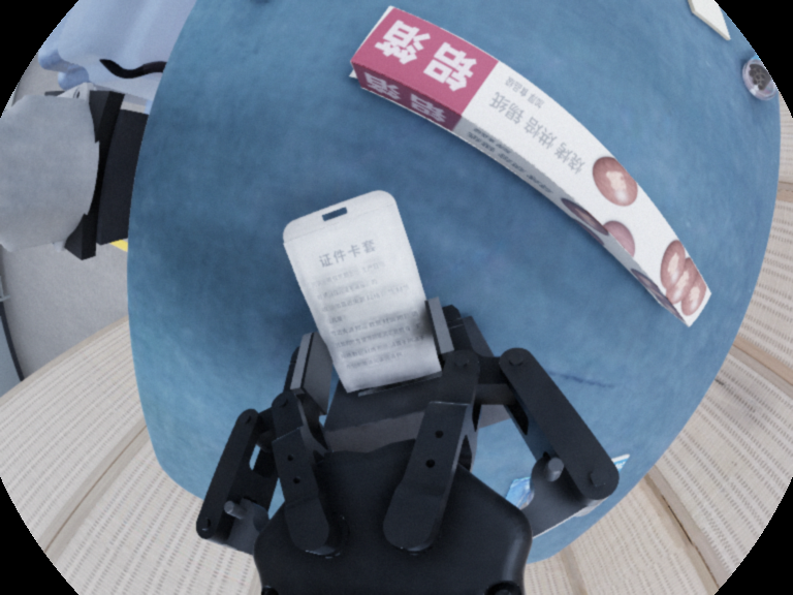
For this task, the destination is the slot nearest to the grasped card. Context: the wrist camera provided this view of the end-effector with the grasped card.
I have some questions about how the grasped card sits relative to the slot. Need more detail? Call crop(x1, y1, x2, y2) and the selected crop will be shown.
crop(220, 110, 550, 440)
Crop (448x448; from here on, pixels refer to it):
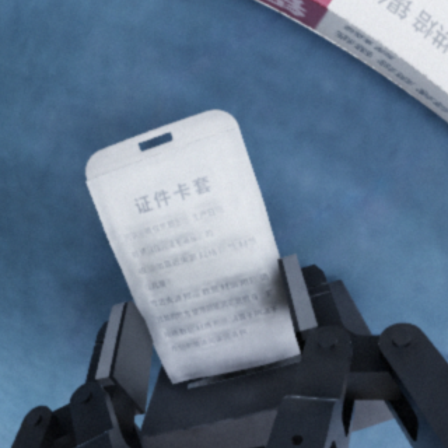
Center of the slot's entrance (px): (264,366)
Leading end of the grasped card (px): (238,369)
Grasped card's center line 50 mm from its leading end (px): (194,256)
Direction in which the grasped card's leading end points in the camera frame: [0.31, 0.91, 0.28]
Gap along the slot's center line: 2.9 mm
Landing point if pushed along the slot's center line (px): (240,375)
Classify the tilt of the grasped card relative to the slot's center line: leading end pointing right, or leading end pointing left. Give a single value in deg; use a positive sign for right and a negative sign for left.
-1
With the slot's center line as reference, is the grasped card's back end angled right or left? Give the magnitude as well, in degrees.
Right, 1 degree
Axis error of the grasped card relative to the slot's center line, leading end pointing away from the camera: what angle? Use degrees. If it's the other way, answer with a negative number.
-1
